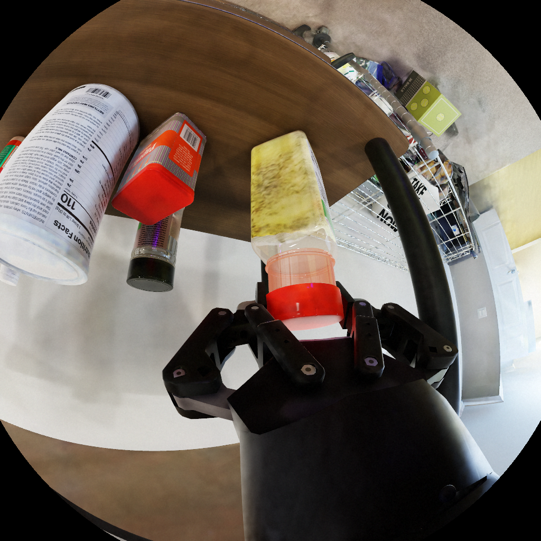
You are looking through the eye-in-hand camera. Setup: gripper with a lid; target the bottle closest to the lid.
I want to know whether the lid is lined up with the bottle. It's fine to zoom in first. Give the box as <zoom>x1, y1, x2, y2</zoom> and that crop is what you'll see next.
<zoom>230, 220, 370, 360</zoom>
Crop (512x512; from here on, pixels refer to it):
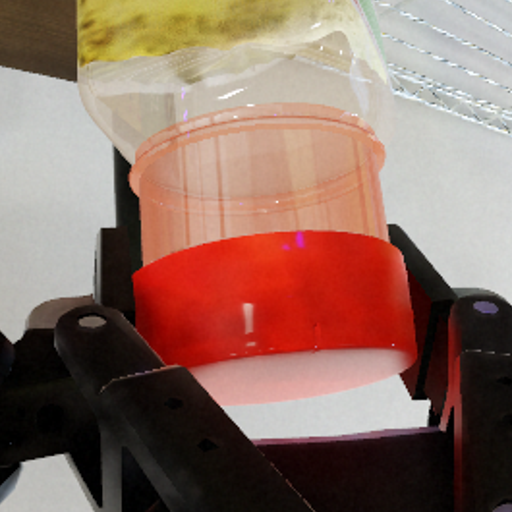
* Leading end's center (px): (264, 282)
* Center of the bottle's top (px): (258, 178)
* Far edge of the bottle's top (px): (262, 216)
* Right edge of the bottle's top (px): (386, 164)
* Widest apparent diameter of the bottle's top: 257 px
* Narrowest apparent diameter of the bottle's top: 91 px
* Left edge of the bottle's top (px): (130, 191)
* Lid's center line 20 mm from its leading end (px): (275, 382)
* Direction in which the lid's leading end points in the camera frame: [-0.06, -0.90, 0.42]
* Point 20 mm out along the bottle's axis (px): (268, 274)
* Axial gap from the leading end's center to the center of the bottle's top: 21.0 mm
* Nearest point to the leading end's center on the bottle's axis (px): (268, 279)
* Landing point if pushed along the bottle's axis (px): (254, 181)

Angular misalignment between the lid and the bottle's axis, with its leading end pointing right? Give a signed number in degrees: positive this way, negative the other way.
-1

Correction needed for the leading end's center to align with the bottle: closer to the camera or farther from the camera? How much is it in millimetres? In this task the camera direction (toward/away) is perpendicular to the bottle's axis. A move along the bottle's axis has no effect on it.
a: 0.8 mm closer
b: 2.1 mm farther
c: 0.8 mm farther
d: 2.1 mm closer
d

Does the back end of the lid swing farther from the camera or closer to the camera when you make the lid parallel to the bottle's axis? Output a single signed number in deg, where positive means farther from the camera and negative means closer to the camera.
5

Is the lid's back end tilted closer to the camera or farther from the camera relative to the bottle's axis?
Closer
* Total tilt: 5°
